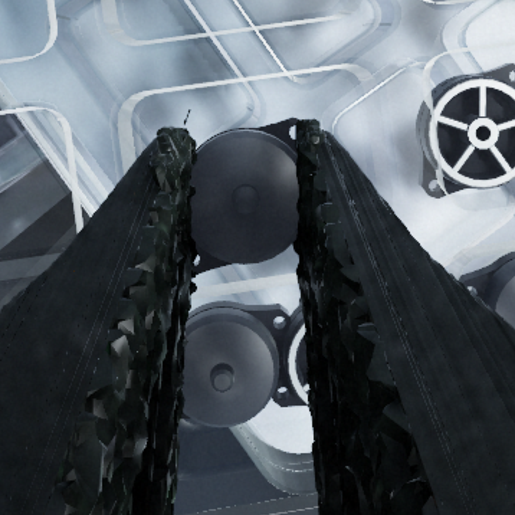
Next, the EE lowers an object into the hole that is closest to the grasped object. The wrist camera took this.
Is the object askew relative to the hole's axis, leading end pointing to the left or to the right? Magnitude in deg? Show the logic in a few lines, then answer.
Leading end at (244, 193)
10 mm back along its center line: (245, 201)
If it were straight, that would be at (246, 207)
The difference has a component of 0.2 px to the left
At about 7.56 px/mm, that's 0.2 / 7.56 = 0.0 mm
Its tail end leans asin(0.0 / 10) = 0° that way
Answer: 0 deg

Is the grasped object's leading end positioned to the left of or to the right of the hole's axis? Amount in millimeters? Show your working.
Leading end at (244, 193), hole at (256, 160)
Gap along the axis ≈ 6.6 mm
Pushed straight in, it lands at (244, 184)
Its miss has a component of 12.0 px to the left
Scale that way ≈ 6.42 px/mm
Offset = 12.0 / 6.42 = 1.9 mm
Answer: Left, 1.9 mm

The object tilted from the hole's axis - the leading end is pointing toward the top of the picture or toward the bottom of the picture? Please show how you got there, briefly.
Leading end at (244, 193)
10 mm back along its center line: (245, 201)
If it were straight, that would be at (246, 207)
The difference has a component of 6.2 px toward the top of the picture
At about 7.59 px/mm, that's 6.2 / 7.59 = 0.8 mm
Its tail end leans asin(0.8 / 10) = 5° that way, so its leading end points toward the bottom of the picture
Answer: Down

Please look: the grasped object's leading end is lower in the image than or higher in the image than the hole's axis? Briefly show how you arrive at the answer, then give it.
Leading end at (244, 193), hole at (256, 160)
Gap along the axis ≈ 6.6 mm
Pushed straight in, it lands at (244, 184)
Its miss has a component of 24.4 px toward the bottom of the picture
Scale that way ≈ 6.44 px/mm
Offset = 24.4 / 6.44 = 3.8 mm
Answer: Lower
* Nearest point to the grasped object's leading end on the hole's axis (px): (257, 167)
